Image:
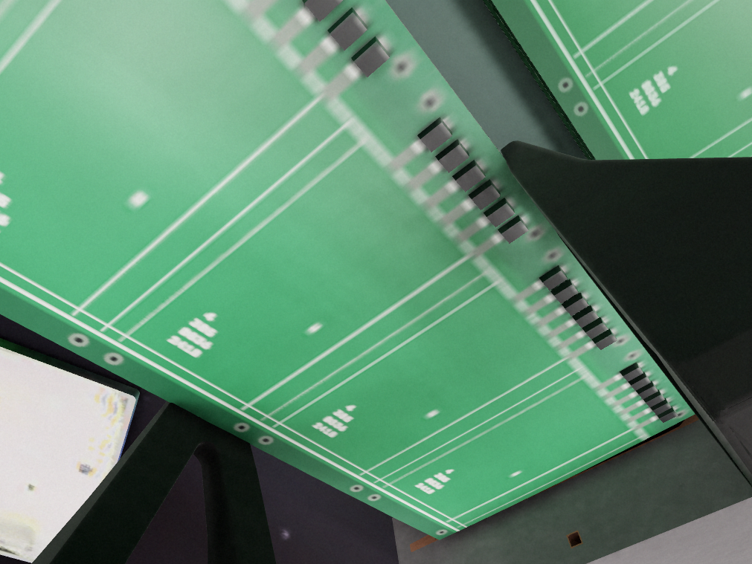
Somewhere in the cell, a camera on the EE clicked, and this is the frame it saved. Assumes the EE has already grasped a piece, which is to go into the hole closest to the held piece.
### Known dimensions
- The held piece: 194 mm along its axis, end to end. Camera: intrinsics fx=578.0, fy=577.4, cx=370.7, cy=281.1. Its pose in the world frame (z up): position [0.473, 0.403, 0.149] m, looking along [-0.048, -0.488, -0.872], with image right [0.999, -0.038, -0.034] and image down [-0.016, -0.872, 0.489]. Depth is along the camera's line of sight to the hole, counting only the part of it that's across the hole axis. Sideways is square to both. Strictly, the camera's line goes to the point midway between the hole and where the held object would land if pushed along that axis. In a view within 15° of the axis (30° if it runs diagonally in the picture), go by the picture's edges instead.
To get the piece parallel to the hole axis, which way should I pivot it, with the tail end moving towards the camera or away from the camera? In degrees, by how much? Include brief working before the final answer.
If it were straight, the piece would be seen about 30° from end-on
It's seen about 31° from end-on
Its tail end leans 31 - 30 = 1° away from the camera, so its leading end points towards the camera
Answer: Towards, 1 deg

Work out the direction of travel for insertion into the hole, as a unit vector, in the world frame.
[0.58, -0.77, -0.26]

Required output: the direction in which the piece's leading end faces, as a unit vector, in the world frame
[0.59, -0.77, -0.24]

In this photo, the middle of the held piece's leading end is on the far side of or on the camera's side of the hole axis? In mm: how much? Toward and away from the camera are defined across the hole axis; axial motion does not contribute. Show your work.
Leading end at (556, 480), hole at (551, 478)
Gap along the axis ≈ 2.2 mm
Pushed straight in, it lands at (560, 483)
Its miss has a component of 9.9 px towards the camera
Scale that way ≈ 3.4 px/mm
Offset = 9.9 / 3.4 = 2.9 mm
Answer: Camera's side, 2.9 mm

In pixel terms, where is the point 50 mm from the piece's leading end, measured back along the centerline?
(457, 403)

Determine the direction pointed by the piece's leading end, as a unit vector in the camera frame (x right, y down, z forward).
[0.63, 0.54, 0.56]

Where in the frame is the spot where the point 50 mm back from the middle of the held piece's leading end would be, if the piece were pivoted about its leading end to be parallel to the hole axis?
(459, 405)

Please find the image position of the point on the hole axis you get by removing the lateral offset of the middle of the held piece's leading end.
(547, 476)

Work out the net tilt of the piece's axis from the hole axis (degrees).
1 deg

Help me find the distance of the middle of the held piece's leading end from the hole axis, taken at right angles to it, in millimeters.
3.0 mm
